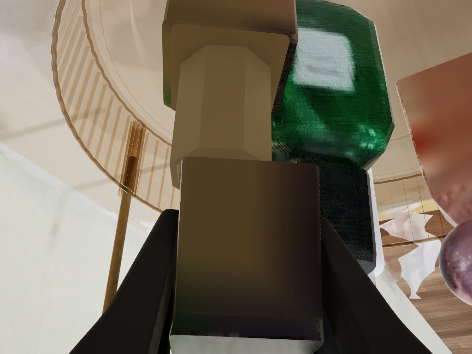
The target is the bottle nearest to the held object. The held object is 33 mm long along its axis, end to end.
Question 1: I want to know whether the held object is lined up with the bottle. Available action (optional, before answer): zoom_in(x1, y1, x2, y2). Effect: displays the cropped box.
zoom_in(110, 74, 390, 354)
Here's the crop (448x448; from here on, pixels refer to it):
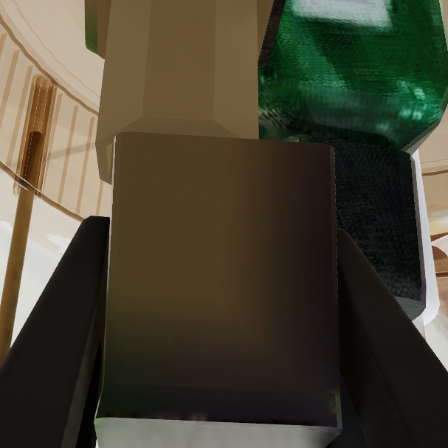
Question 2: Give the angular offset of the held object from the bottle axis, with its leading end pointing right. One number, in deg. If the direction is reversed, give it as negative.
0
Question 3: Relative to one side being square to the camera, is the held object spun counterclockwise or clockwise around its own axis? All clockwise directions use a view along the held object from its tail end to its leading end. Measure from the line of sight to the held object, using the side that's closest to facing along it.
Clockwise
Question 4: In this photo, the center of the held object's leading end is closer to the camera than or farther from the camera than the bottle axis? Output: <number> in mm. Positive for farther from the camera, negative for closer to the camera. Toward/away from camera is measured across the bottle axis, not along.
2.7
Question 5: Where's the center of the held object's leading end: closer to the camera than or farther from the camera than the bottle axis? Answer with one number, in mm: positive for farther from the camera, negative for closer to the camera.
2.7
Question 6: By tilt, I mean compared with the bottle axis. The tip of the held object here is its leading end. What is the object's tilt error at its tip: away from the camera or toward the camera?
The tip is off by 3° toward the camera.
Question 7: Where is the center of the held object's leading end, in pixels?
x=215, y=195
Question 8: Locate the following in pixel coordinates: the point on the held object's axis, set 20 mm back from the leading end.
x=212, y=335
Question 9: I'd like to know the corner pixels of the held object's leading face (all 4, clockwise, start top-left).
x=113, y=130, x=338, y=144, x=294, y=246, x=117, y=236
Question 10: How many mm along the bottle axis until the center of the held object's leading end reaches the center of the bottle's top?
3.1 mm
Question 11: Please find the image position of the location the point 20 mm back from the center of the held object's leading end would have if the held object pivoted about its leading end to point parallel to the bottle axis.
x=212, y=333
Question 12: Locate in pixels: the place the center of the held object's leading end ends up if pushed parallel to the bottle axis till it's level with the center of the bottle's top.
x=215, y=176
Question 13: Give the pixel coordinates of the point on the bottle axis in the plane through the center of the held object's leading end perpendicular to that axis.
x=175, y=184
